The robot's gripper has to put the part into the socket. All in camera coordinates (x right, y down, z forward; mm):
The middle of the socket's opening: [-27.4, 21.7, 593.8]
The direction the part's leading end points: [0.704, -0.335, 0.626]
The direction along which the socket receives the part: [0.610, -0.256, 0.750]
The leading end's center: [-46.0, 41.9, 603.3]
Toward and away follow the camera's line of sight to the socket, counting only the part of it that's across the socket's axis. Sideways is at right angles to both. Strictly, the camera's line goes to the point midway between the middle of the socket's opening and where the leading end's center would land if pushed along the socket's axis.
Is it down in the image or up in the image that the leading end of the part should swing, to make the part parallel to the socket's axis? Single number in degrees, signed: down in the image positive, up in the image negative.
1.7
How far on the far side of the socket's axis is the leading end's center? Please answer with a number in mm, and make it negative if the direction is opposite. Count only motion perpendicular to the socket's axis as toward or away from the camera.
25.3
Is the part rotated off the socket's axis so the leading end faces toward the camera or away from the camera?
toward
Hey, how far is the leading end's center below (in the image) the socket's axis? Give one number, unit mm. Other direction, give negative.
10.6
